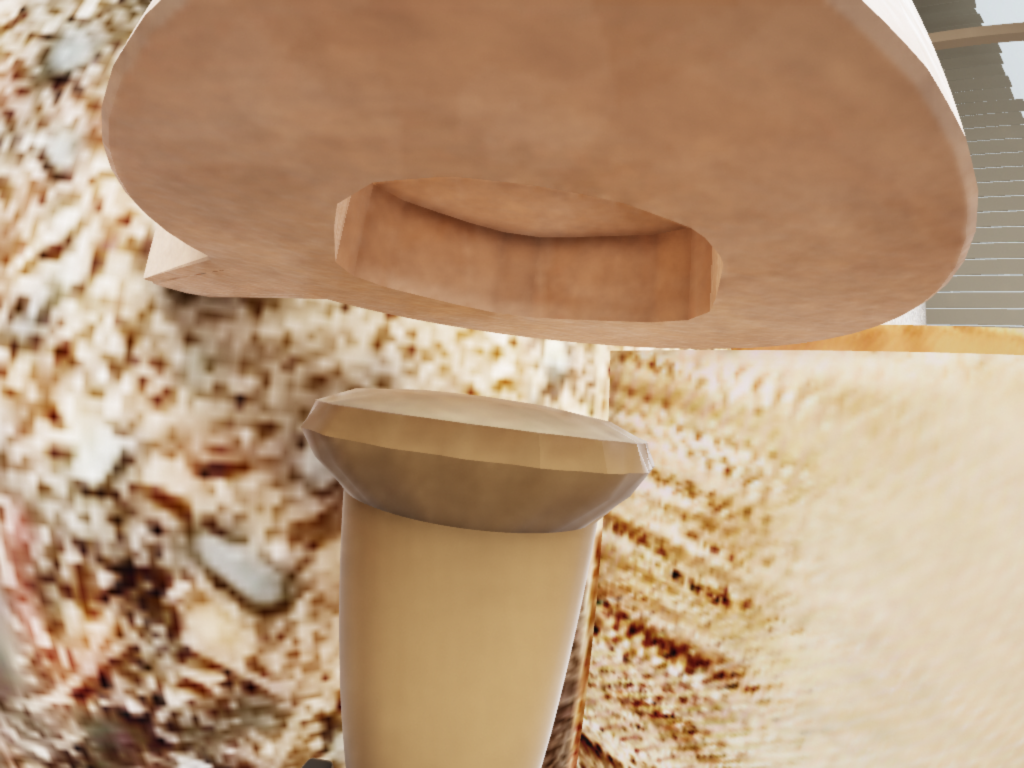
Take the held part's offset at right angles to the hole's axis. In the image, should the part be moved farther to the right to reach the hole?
Yes

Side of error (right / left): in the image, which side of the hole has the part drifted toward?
Left

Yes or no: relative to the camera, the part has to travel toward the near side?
Yes

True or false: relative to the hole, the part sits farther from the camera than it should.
True

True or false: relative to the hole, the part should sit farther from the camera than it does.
False
